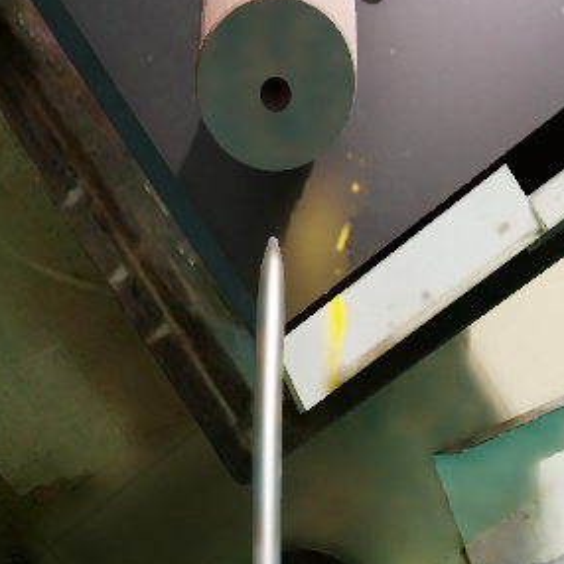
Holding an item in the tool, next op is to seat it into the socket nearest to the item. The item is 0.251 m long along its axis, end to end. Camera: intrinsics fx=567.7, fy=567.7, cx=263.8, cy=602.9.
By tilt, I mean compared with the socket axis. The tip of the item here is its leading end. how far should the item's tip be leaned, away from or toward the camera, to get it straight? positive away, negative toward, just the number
+7°
